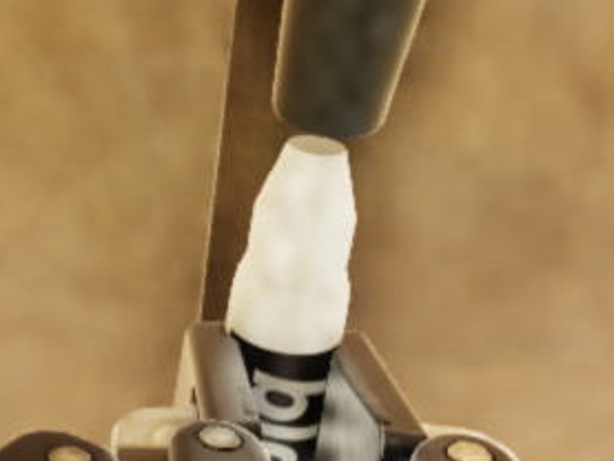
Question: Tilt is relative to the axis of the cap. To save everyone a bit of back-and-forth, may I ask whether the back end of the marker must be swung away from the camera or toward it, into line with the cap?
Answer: Away
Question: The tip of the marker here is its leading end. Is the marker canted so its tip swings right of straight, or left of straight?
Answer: Left
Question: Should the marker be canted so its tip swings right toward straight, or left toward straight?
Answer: Right
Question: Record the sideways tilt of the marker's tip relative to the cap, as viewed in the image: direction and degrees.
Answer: Left, 2°
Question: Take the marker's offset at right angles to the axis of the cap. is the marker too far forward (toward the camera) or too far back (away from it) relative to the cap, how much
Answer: too far forward, 2 mm
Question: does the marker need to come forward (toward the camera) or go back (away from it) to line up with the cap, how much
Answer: back, 2 mm
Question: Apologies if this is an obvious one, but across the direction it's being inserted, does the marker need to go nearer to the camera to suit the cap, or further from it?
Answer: further
